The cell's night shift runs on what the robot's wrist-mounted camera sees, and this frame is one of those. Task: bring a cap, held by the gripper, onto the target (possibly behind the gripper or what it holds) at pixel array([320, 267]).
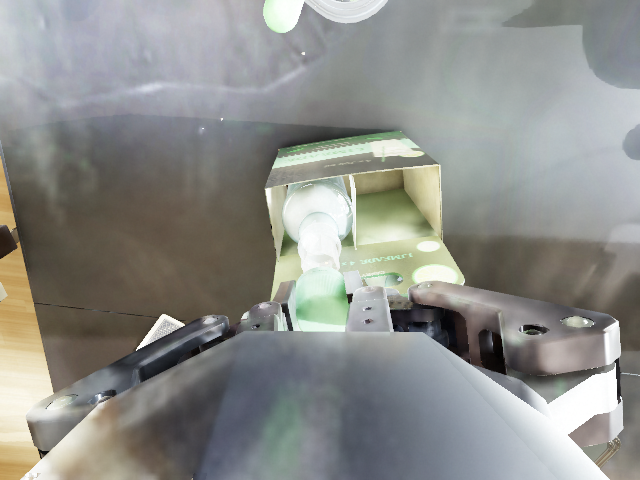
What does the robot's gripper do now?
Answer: It's lined up and straight, so guide it straight on.

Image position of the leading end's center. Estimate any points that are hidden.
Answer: (321, 288)

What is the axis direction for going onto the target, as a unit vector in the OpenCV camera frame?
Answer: [-0.03, -0.46, 0.89]

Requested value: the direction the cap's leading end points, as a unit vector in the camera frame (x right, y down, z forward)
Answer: [-0.05, -0.46, 0.89]

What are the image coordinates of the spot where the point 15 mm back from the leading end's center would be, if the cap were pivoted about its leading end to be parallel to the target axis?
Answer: (322, 307)

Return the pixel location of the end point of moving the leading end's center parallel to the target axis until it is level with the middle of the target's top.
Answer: (320, 267)
